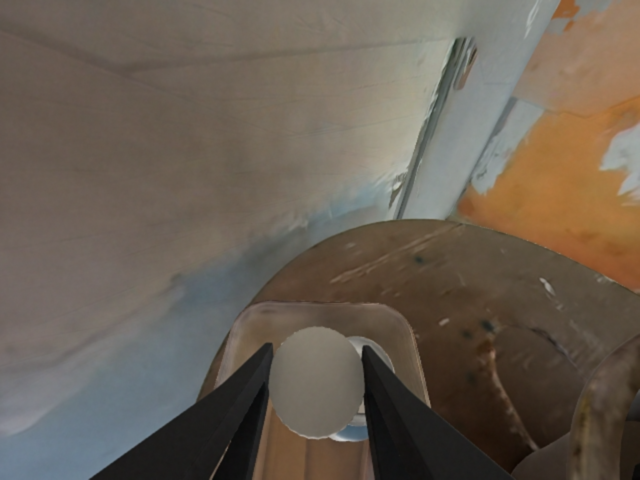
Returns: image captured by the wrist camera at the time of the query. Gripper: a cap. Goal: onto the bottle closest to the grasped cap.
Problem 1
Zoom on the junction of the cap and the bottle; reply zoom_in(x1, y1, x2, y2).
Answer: zoom_in(120, 170, 430, 480)
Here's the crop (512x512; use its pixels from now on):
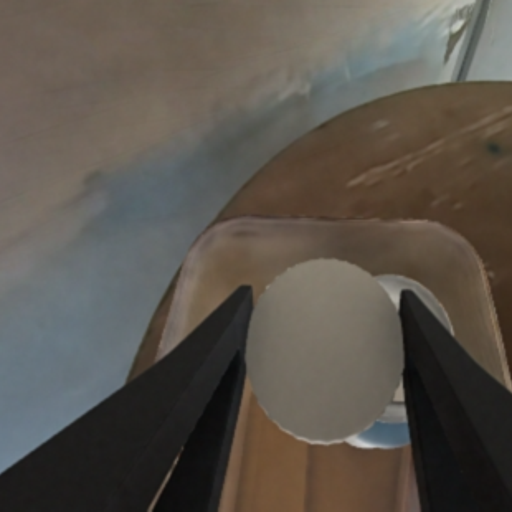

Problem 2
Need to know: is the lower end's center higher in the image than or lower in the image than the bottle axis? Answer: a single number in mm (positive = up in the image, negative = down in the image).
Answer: -4

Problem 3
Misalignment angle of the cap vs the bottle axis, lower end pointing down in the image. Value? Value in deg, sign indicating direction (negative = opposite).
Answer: 0

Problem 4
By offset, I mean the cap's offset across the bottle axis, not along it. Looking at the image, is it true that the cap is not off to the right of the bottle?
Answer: Yes

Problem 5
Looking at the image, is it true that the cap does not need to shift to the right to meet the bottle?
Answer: No

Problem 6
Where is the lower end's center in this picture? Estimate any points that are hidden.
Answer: (325, 348)

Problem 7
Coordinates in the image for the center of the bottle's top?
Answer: (395, 334)

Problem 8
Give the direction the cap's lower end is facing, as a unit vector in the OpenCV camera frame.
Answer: [-0.01, 0.67, 0.74]

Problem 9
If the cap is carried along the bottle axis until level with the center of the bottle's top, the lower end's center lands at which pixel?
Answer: (325, 350)
